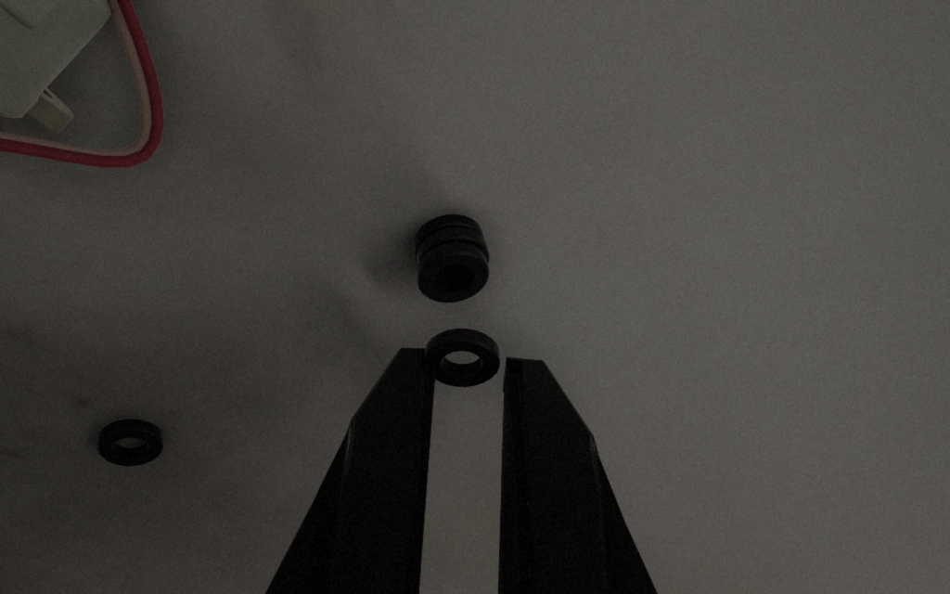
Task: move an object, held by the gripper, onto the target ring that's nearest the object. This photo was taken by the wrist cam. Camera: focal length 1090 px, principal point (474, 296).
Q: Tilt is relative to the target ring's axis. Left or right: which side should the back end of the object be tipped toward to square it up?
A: Right
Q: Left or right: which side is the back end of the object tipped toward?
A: Left
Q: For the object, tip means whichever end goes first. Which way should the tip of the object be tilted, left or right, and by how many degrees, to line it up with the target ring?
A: Left, 11.1 degrees
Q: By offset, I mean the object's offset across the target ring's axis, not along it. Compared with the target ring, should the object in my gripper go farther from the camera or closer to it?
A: It should go closer to the camera.
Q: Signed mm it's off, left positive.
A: 1 mm
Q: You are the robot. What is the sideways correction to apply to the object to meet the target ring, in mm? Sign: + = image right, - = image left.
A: +1 mm
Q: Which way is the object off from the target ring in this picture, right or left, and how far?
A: Left, 1 mm
